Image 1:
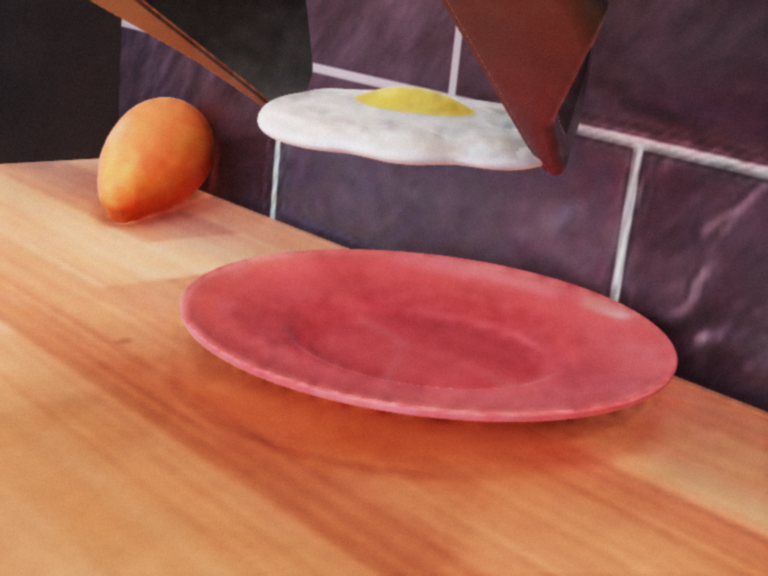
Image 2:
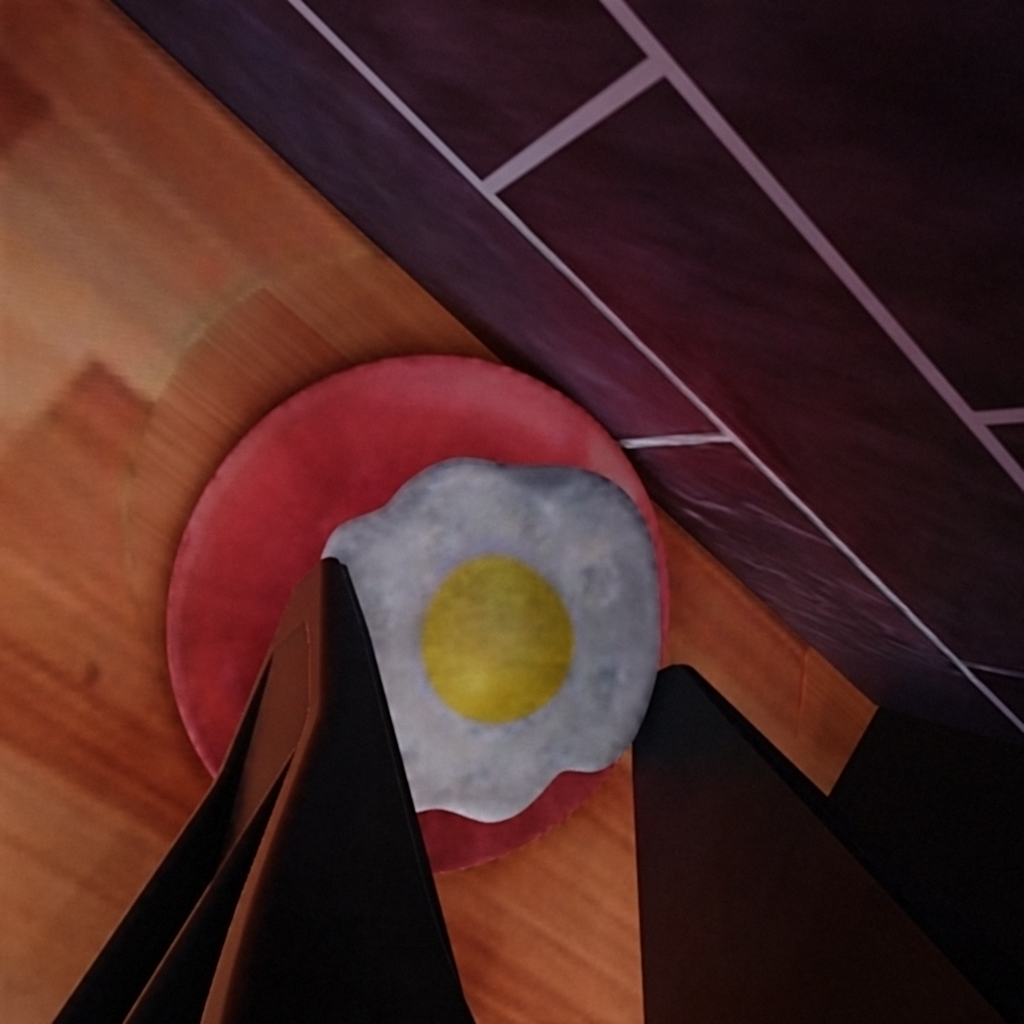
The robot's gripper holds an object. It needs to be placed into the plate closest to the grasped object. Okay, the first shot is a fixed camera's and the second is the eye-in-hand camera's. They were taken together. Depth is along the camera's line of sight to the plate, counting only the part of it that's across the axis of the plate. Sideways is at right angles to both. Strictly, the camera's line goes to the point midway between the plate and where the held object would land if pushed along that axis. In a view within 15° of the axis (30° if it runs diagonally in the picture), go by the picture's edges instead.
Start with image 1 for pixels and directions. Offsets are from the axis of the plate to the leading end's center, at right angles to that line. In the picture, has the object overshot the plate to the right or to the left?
It has overshot to the left.
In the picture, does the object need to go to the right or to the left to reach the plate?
It needs to go to the right.
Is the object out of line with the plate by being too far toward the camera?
No
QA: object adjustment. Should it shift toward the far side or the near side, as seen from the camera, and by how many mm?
Near side, 4 mm
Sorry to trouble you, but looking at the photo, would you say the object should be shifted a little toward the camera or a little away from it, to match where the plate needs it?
toward
